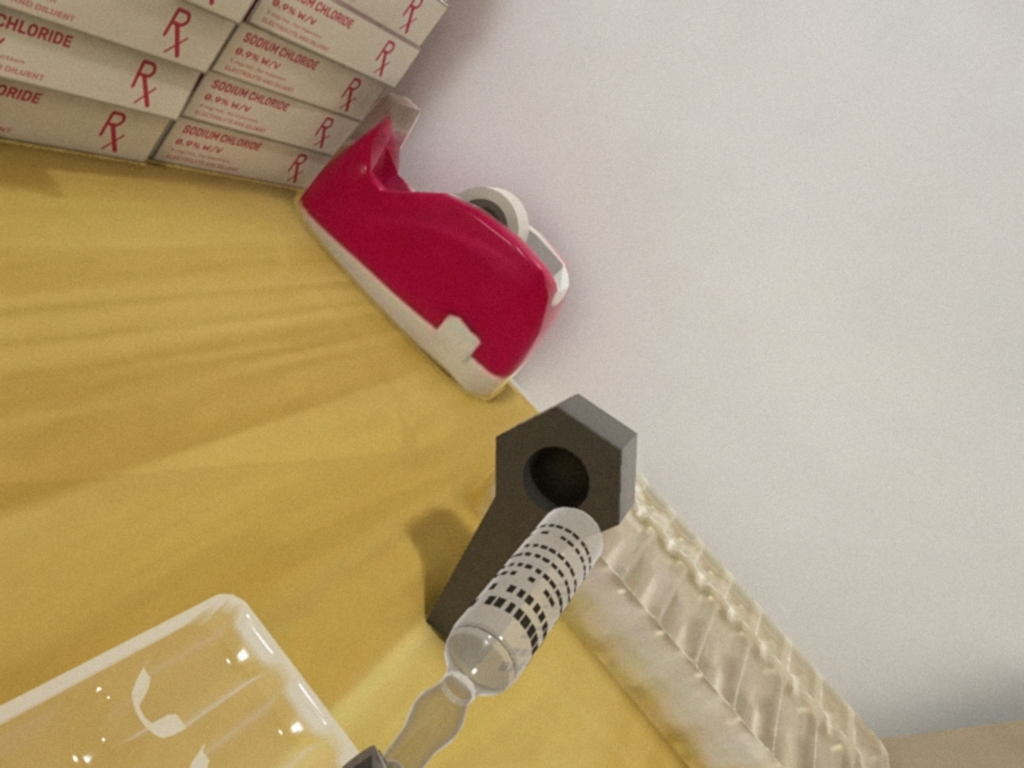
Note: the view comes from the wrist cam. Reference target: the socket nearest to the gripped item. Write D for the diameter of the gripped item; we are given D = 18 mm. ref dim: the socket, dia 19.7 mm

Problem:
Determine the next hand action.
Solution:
Tilt the gripped item's back end 7° right and 13° up in the image, pivoting on its leading end. Shift the gripped item 8.1 mm left and 11.8 mm up in the image. Then guide it straight in.
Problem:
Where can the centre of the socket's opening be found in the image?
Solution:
(555, 480)
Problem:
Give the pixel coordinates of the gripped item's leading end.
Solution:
(574, 533)
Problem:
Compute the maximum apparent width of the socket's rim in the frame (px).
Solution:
70 px
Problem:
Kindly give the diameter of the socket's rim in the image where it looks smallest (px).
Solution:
63 px
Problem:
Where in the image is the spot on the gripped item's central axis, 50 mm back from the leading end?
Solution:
(485, 652)
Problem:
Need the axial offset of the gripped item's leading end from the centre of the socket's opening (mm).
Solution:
7.9 mm
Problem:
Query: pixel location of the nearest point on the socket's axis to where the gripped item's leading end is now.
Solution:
(546, 488)
